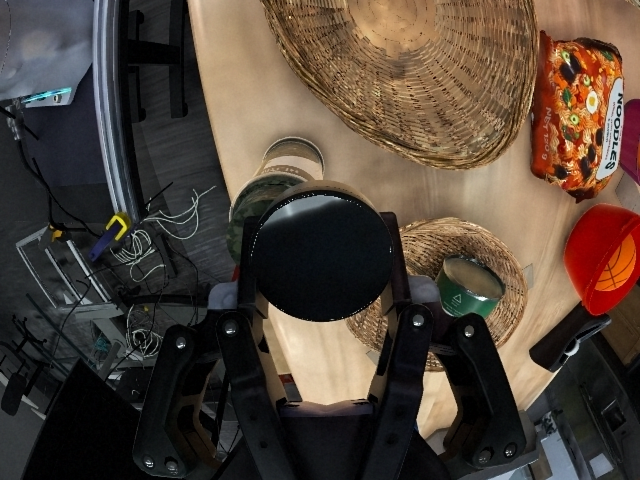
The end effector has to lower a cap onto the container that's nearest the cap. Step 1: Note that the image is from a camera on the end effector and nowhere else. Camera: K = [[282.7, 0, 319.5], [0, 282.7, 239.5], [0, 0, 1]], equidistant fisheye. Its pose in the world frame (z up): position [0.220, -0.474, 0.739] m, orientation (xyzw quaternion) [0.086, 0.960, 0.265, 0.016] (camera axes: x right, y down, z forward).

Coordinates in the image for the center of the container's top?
(273, 244)

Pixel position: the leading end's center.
(321, 242)

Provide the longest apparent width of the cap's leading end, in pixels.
125 px

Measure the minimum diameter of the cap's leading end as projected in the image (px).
115 px

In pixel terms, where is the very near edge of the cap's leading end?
(330, 180)

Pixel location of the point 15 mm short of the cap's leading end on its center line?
(321, 258)

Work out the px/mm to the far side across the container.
2.0

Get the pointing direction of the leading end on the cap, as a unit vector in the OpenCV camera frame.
[0.01, -0.36, 0.93]

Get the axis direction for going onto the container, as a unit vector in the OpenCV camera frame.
[-0.01, -0.51, 0.86]

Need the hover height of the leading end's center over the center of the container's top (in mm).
5.5 mm

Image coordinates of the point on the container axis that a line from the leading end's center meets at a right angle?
(271, 252)

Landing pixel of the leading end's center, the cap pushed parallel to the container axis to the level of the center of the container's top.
(321, 235)

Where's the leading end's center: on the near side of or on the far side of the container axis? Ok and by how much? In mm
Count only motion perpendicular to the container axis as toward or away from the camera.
near side, 7.0 mm

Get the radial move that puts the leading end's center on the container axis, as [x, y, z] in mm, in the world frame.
[20.6, 0.8, 0.0]

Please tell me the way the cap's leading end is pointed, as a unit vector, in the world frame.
[0.01, 0.17, -0.99]

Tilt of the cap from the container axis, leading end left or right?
right

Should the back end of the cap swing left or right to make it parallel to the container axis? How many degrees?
right, 3°

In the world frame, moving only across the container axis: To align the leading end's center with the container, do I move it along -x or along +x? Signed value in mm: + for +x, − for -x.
+20.6

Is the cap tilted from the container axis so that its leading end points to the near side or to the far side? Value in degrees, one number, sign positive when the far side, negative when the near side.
+9

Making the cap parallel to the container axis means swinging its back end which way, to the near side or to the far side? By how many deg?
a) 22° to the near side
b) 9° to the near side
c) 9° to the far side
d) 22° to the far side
c

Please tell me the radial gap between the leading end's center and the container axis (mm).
20.6 mm
